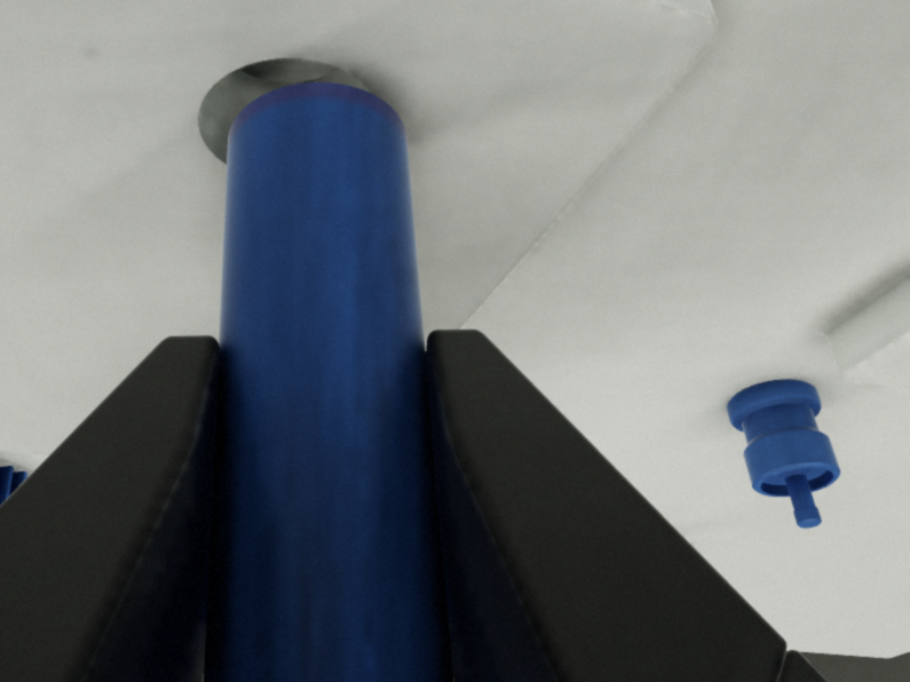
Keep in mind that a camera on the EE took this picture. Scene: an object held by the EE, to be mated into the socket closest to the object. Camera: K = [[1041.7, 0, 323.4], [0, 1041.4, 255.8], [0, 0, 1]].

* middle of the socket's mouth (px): (289, 124)
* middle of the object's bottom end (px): (317, 140)
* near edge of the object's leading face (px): (317, 77)
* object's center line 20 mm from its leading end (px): (322, 331)
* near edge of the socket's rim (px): (286, 59)
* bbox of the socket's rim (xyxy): [198, 60, 378, 180]
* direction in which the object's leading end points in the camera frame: [-0.02, -0.82, 0.57]
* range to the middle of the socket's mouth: 9.9 cm
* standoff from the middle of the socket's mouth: 3.5 mm
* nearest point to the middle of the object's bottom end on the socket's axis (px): (289, 153)
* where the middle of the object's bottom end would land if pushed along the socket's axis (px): (316, 112)

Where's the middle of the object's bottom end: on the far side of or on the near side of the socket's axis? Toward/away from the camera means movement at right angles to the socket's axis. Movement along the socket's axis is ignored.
near side

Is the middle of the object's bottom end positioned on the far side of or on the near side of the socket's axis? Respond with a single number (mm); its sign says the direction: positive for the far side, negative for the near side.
-1.7

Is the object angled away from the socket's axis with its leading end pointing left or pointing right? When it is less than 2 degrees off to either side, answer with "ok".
ok
